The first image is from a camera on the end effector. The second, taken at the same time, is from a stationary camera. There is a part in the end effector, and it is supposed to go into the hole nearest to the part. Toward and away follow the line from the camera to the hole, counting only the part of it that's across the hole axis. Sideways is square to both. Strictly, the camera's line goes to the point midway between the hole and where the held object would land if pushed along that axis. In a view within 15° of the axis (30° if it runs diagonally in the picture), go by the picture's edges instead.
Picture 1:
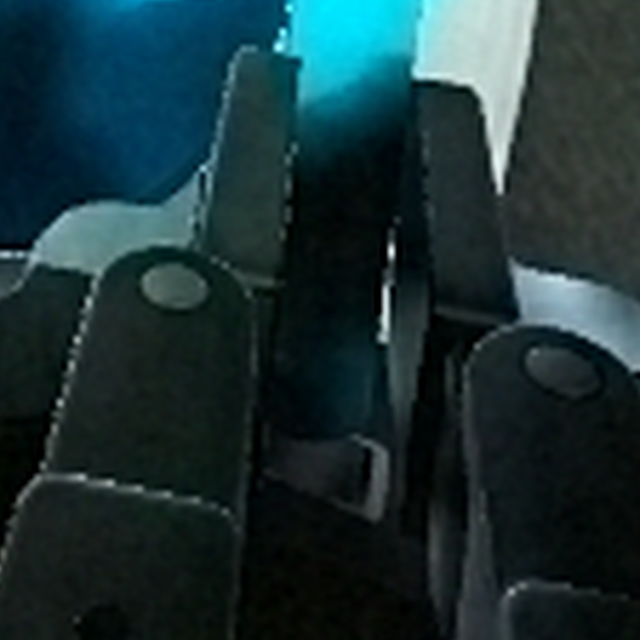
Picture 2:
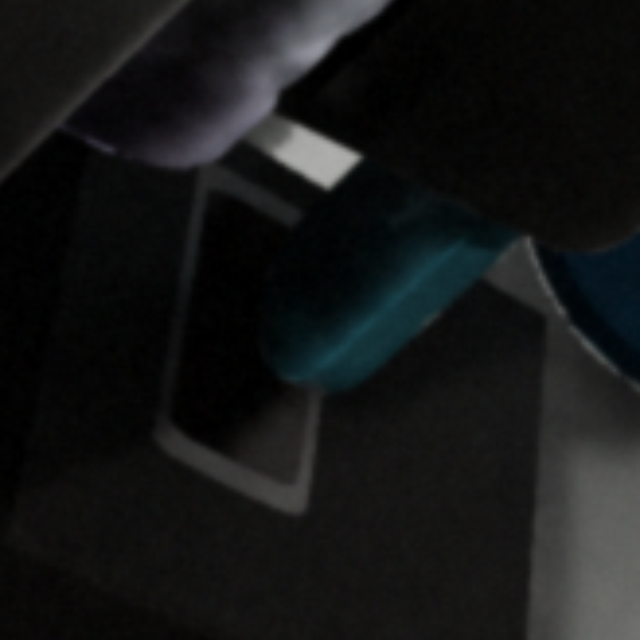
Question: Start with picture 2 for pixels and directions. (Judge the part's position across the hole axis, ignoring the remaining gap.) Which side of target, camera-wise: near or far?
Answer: Near.

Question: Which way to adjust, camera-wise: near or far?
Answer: Far.

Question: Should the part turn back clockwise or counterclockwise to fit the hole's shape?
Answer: clockwise

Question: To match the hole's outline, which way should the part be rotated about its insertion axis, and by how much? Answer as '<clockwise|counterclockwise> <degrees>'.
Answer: clockwise 5

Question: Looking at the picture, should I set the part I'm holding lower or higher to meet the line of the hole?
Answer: higher

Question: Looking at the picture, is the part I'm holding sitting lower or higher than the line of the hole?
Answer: lower

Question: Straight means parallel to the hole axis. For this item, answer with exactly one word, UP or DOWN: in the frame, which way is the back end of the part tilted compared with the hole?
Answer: UP

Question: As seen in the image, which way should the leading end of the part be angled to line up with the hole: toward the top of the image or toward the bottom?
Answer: top

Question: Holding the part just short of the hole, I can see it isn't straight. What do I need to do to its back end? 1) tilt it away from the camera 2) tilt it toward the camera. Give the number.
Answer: 2

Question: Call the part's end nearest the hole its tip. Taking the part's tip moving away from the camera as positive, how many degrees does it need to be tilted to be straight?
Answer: 8°

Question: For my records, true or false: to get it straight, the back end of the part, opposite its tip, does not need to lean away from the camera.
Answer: True
